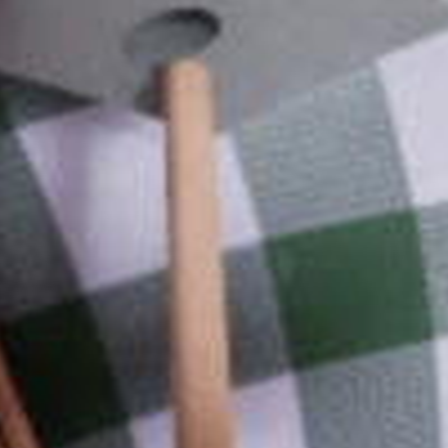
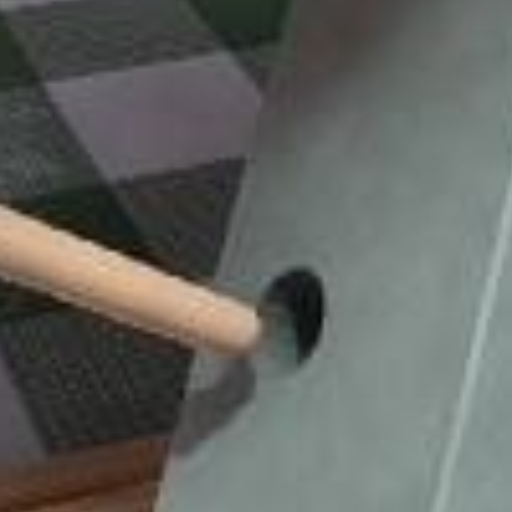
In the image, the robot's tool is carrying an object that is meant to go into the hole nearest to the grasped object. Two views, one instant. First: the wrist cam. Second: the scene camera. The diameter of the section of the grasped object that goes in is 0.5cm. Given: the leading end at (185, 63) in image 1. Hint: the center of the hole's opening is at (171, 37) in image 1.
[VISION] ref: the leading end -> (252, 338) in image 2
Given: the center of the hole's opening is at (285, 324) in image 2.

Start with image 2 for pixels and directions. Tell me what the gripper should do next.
Tilt the object's back end 15° towards the camera, pivoting on its leading end. Shift the object 2 mm up in the image. Then push it straight in.
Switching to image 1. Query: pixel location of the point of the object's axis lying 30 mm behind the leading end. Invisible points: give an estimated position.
(199, 347)
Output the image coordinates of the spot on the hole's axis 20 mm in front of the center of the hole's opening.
(232, 204)
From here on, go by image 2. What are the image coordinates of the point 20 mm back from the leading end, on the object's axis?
(23, 250)
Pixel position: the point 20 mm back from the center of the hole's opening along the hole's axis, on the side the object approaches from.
(82, 246)
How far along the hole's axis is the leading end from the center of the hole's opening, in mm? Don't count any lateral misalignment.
2 mm
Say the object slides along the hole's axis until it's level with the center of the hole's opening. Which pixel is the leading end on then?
(275, 346)
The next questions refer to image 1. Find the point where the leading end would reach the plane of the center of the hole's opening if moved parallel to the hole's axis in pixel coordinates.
(178, 45)
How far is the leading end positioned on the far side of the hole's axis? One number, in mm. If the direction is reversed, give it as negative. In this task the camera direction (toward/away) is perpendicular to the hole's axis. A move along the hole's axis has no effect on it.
2
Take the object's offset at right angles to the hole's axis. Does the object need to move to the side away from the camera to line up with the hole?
No
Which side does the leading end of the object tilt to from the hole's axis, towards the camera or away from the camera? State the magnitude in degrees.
Towards, 4°
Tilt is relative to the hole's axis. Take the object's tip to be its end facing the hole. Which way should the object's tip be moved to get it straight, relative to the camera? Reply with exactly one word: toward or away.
away
